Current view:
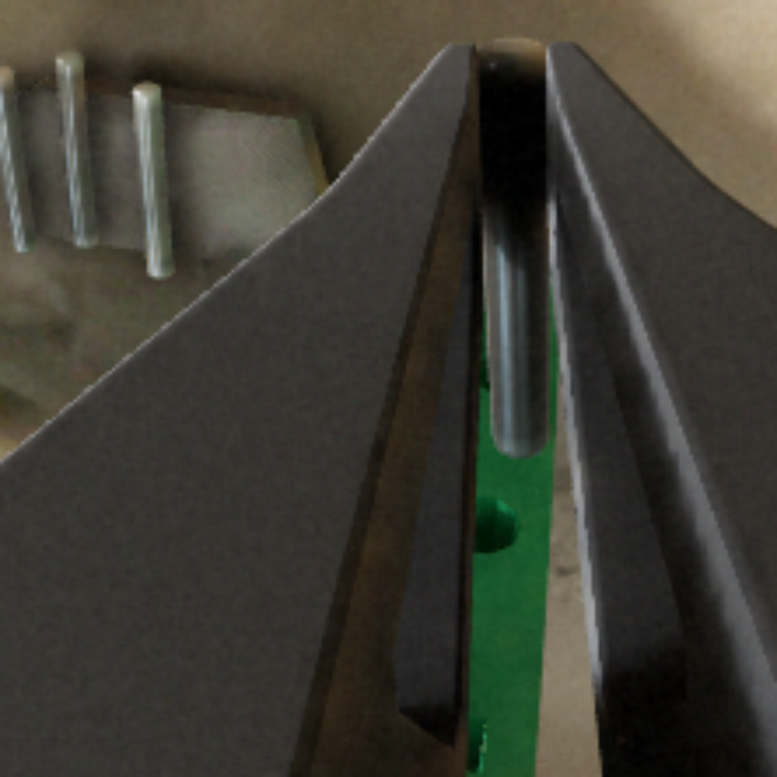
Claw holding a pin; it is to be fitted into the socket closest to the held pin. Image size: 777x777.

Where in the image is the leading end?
[521, 444]
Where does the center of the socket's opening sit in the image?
[482, 524]
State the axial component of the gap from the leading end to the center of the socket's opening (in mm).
21.0 mm
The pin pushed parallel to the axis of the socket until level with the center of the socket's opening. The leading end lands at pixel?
[507, 542]
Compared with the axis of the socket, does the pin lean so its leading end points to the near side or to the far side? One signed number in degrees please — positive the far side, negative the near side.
1
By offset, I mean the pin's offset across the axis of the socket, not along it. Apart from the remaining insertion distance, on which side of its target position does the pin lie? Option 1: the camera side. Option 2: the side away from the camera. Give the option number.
1
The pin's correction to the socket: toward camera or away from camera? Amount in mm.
Away from camera, 3.1 mm.
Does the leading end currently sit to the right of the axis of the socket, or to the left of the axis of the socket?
Right
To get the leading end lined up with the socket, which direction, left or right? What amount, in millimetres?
Left, 4.1 mm
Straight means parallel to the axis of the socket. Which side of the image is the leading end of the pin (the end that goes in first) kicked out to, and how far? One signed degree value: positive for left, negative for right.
-6°
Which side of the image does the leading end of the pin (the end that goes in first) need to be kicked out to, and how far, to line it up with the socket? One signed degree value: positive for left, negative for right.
6°
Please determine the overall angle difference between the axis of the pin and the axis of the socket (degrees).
6°
